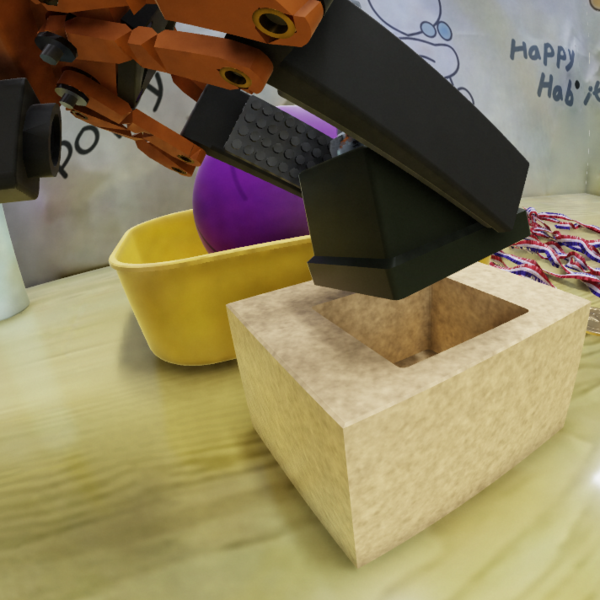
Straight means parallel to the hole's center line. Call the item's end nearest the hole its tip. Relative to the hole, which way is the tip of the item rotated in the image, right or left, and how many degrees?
Right, 14 degrees
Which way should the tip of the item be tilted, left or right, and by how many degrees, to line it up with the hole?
Left, 14 degrees
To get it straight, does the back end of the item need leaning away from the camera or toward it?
Toward the camera
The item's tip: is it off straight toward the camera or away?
Toward, by 4°.
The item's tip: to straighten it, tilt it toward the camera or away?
Away, by 4°.
